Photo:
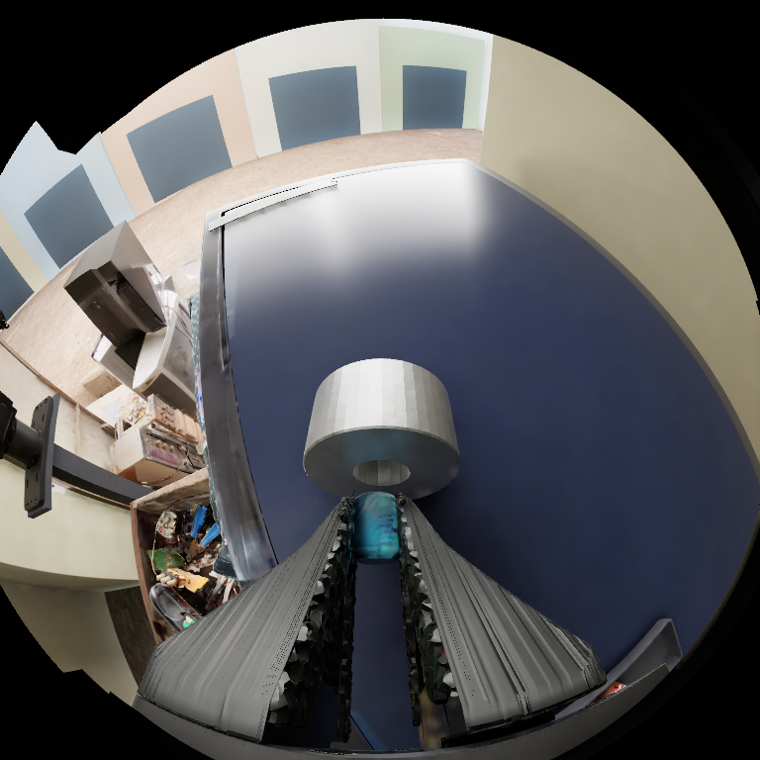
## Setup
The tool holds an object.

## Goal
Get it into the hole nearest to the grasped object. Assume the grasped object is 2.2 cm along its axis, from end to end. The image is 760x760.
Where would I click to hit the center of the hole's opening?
(381, 474)
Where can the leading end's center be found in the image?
(376, 498)
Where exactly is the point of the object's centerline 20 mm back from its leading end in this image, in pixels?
(376, 555)
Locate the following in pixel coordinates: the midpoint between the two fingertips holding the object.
(376, 510)
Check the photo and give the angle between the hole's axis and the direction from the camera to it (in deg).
62 degrees
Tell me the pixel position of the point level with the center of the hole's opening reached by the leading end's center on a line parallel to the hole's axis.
(376, 471)
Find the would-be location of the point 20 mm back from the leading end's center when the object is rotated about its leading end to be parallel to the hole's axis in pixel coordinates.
(375, 555)
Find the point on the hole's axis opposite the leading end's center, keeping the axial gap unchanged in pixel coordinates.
(381, 500)
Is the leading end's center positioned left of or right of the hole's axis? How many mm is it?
left, 2 mm
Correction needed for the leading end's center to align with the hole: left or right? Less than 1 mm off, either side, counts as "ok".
right
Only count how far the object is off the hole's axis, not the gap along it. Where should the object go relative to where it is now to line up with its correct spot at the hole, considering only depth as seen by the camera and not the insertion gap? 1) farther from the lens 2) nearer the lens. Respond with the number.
1
